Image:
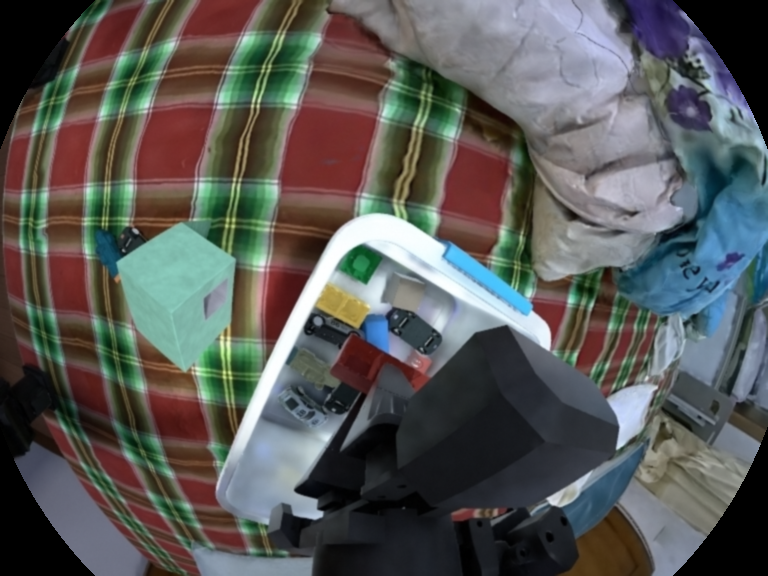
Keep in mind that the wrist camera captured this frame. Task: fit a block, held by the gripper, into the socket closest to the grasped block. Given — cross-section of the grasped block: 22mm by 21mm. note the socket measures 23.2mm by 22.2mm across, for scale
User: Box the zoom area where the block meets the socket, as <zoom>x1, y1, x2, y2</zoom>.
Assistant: <zoom>140, 170, 430, 460</zoom>
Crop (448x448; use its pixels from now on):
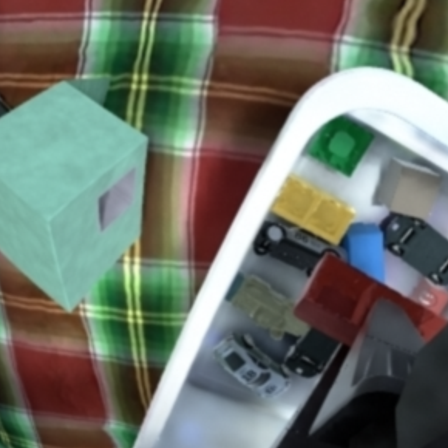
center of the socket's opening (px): [117, 200]
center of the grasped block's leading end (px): [307, 283]
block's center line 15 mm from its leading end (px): [341, 302]
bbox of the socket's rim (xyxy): [98, 166, 135, 233]
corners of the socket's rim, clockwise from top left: [98, 198], [135, 166], [133, 201], [100, 233]
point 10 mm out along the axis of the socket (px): [134, 212]
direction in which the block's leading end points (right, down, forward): [-0.84, -0.53, -0.10]
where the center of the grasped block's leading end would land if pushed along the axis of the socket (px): [130, 172]
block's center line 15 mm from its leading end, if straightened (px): [341, 302]

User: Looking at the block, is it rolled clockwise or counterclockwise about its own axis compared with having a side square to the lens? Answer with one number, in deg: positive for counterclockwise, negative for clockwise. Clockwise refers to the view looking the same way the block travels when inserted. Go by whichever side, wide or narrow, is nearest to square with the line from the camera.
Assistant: -27

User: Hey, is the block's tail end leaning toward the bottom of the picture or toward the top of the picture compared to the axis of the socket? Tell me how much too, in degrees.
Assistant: 1° down

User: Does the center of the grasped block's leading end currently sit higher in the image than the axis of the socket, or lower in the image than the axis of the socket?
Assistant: higher

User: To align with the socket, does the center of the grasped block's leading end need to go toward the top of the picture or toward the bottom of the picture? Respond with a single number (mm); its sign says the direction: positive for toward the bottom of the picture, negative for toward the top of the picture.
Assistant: 12.5

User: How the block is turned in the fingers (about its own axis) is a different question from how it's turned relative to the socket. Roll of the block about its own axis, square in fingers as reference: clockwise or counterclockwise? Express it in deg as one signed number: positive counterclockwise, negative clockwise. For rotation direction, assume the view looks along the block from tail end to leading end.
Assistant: 23

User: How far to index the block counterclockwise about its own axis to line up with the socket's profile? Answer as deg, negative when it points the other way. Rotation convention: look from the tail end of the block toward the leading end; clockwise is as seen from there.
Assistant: -10

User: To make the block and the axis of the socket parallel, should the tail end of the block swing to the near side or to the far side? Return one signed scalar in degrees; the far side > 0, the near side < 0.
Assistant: -4
